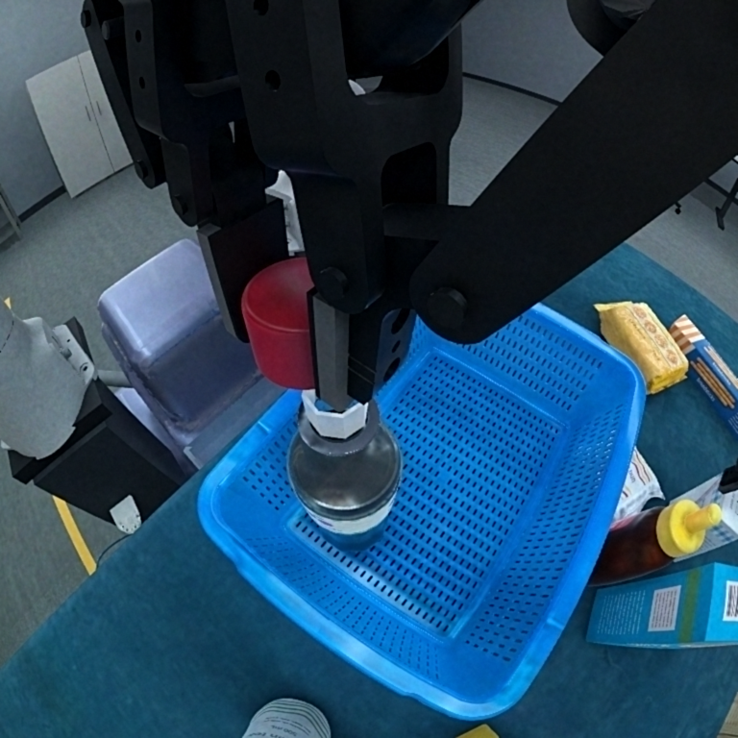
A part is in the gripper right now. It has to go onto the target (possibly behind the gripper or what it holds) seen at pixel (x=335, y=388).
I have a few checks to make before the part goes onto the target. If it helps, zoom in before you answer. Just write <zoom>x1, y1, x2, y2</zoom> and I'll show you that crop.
<zoom>180, 220, 420, 460</zoom>
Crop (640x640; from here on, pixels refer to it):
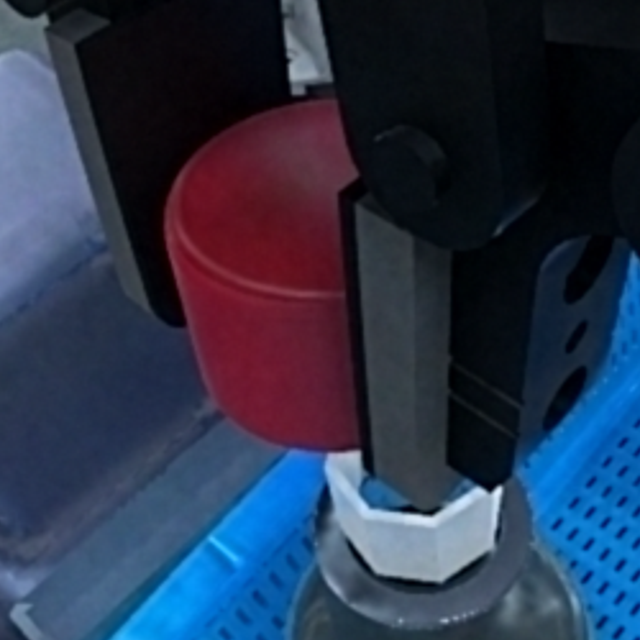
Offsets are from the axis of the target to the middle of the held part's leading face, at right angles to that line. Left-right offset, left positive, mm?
6.7 mm
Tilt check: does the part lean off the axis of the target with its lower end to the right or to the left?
Left
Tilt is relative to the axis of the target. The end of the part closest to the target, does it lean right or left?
It leans left.
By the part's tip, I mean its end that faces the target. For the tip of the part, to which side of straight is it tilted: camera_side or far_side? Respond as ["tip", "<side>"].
["tip", "camera_side"]
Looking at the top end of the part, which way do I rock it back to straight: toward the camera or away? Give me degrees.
Toward the camera, 3.2°
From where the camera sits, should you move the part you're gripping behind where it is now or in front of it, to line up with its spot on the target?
Behind
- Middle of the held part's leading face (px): (338, 337)
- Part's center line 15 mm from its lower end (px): (326, 231)
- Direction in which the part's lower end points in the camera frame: [-0.05, 0.62, 0.78]
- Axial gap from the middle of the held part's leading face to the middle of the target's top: 31.7 mm
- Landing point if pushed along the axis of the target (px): (369, 487)
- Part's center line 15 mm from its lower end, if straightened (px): (319, 238)
